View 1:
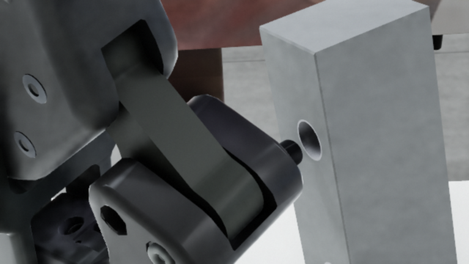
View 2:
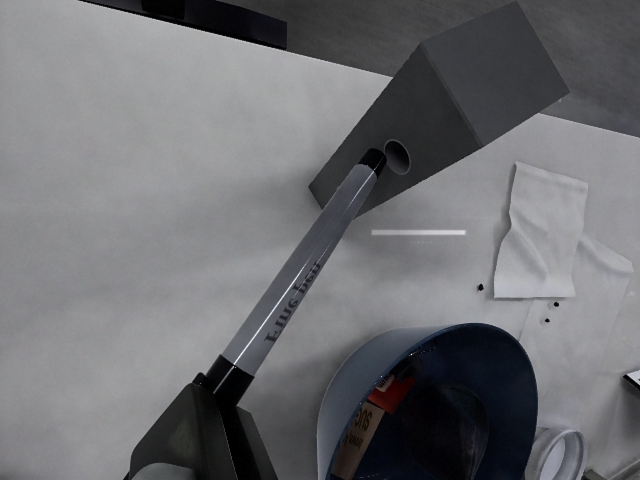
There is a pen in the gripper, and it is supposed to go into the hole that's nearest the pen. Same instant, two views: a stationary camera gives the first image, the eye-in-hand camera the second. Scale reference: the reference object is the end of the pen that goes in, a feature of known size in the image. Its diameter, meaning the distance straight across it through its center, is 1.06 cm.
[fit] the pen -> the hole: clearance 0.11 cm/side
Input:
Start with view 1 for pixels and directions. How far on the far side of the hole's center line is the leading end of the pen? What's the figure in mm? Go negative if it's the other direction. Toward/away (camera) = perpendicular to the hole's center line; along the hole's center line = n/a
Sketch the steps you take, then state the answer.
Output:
View 1: leading end at [292, 151], hole at [309, 140]
View 2: leading end at [376, 156], hole at [396, 157]
Let g be the gap along the axis, d the offset away from view 1's camera, and s the offset downward in view 1
s ≈ 1.1 mm
In view 1 it looks 6.4 mm out along the axis: 0.91 g + 0.41 d = 6.4
In view 2 it looks -4.0 mm across the axis (down is positive): -0.81 d + 0.59 s = -4.0
Solving: g = 4.4 mm, d = 5.7 mm
=> 5.7

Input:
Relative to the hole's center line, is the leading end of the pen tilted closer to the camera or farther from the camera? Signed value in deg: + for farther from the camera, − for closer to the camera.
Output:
22

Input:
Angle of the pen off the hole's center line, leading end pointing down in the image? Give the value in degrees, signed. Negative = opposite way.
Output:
-8

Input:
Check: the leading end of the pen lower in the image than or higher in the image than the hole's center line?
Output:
Lower
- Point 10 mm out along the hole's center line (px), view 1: [282, 152]
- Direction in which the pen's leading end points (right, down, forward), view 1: [0.62, -0.40, 0.67]
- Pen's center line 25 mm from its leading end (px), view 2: [344, 205]
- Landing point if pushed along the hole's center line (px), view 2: [385, 151]
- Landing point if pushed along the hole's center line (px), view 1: [304, 146]

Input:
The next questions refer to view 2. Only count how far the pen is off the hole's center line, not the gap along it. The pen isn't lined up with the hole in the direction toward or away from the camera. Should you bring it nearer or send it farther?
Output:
Nearer

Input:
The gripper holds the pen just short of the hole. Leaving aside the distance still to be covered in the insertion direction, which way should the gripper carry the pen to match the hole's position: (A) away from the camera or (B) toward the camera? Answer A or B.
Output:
B
